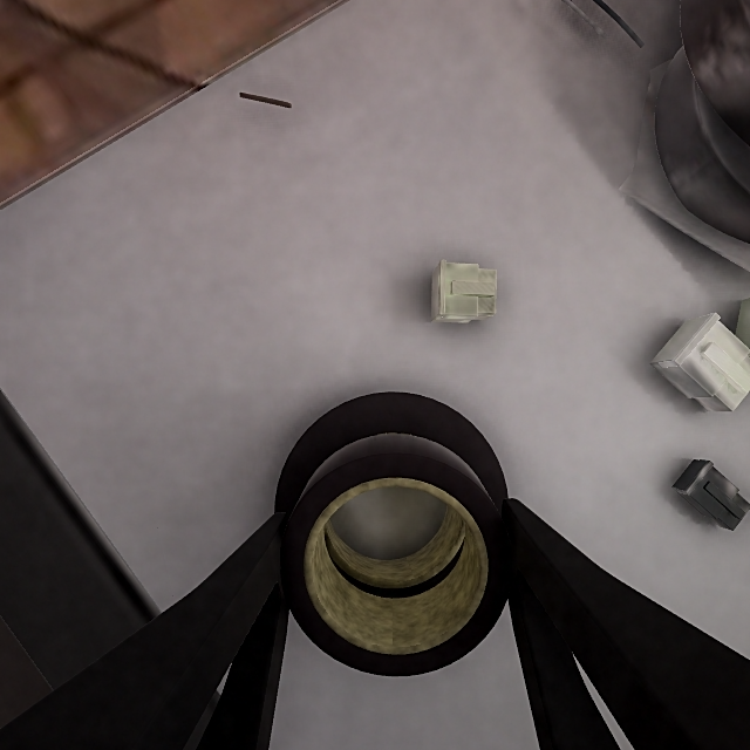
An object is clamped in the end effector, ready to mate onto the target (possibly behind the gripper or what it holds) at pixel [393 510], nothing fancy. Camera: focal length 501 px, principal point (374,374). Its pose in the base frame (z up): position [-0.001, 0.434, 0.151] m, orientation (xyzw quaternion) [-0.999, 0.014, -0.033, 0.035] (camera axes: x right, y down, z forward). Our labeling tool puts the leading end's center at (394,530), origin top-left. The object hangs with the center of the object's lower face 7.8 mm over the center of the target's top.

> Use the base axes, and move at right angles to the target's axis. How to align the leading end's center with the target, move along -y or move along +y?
+y

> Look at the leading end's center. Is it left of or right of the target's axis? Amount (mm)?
0.7 mm left

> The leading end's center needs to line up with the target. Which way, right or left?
Right

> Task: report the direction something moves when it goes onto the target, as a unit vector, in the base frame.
[0.00, 0.00, -1.00]

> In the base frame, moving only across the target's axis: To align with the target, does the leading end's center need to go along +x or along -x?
+x

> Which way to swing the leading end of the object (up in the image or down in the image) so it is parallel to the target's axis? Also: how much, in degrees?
9.7 degrees down

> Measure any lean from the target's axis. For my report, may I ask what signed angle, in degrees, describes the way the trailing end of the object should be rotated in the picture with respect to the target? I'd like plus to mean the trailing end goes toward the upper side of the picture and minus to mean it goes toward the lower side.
+9.7°

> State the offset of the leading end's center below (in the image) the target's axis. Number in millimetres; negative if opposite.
3.2

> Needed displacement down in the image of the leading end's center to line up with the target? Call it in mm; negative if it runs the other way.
-3.2

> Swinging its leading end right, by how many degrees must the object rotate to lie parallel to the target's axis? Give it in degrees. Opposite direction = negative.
-5.1

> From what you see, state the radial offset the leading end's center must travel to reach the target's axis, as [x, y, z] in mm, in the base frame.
[0.8, 3.2, 0.0]

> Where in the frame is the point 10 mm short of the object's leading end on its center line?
(394,548)

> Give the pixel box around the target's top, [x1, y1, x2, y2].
[274, 392, 509, 632]

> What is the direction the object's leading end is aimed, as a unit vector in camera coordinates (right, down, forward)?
[0.03, -0.10, 0.99]

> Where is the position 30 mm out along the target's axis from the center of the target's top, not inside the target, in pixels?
(409,540)

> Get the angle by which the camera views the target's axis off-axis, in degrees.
12.5

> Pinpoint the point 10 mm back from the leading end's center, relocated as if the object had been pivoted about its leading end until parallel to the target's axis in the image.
(398,541)

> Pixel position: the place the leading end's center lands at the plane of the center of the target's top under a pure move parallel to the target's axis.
(391,523)

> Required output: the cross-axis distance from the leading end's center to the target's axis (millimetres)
3.3
